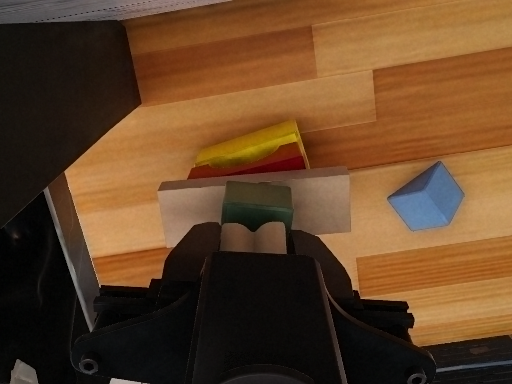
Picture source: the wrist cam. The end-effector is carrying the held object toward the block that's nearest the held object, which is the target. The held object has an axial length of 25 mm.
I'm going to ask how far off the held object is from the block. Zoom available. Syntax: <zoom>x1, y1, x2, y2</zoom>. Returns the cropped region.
<zoom>160, 150, 310, 300</zoom>
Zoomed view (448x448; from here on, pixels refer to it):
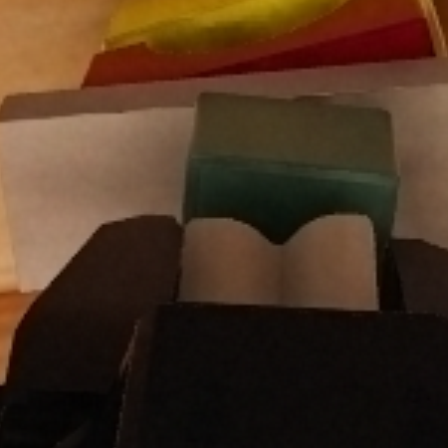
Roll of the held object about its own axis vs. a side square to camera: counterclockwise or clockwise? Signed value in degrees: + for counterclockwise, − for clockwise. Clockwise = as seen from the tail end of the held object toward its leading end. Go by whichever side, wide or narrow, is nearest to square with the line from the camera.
2
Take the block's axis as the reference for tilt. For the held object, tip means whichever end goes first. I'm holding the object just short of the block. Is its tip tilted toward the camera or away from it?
Toward the camera.
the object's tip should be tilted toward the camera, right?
no
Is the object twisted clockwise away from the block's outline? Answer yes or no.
No
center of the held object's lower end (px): (281,282)
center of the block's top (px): (282,262)
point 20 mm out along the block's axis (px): (281,331)
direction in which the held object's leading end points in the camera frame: [0.01, -0.60, 0.80]
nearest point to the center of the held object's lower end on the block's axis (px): (282,284)
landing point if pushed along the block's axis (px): (281,260)
